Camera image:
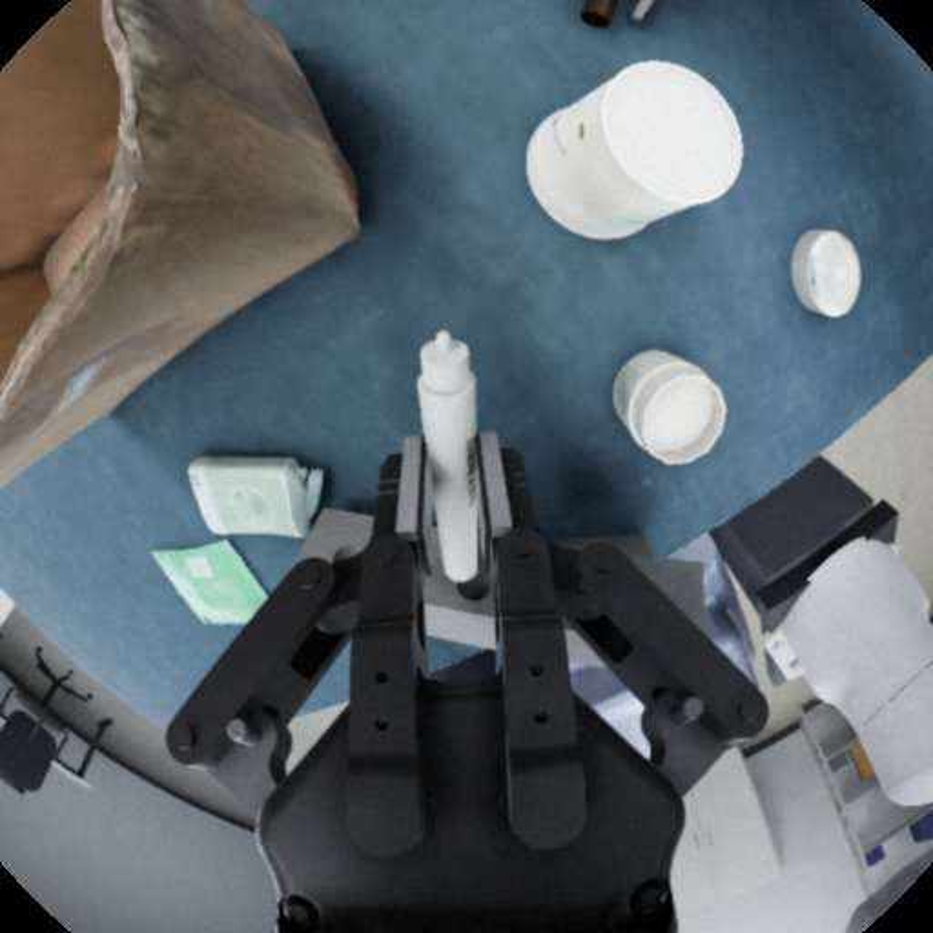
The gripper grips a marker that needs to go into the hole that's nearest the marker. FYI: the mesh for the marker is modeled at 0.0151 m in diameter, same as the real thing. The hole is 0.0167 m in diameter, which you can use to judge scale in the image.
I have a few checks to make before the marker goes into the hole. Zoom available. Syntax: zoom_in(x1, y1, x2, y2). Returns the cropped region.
zoom_in(340, 450, 530, 640)
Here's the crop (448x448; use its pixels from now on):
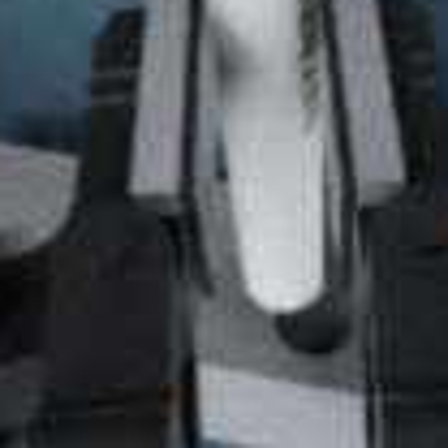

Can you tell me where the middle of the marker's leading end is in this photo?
(284, 277)

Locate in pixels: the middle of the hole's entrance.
(316, 317)

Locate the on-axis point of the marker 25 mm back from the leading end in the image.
(278, 212)

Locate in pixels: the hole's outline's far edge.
(306, 283)

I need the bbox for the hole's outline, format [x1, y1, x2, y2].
[274, 281, 358, 355]

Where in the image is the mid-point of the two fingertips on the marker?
(264, 47)

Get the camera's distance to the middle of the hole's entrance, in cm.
19.9 cm

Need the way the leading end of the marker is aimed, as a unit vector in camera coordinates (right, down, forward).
[0.03, 0.65, 0.76]

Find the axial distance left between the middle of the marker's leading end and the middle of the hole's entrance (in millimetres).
9.7

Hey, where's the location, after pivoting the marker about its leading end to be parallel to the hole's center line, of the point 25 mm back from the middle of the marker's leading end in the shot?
(262, 206)

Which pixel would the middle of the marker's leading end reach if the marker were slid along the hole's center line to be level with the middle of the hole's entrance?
(291, 301)

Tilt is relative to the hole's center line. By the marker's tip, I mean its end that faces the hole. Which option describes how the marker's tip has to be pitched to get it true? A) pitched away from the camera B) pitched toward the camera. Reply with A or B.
B

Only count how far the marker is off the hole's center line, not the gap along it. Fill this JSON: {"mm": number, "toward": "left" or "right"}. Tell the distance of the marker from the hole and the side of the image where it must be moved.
{"mm": 3.9, "toward": "right"}

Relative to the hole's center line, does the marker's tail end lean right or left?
Right

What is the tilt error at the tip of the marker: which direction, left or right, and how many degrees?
Left, 5°

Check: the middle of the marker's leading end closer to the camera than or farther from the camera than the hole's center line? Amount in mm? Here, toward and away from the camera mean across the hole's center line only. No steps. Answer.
5.3 mm farther

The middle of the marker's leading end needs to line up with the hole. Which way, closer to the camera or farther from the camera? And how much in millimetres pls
5.3 mm closer
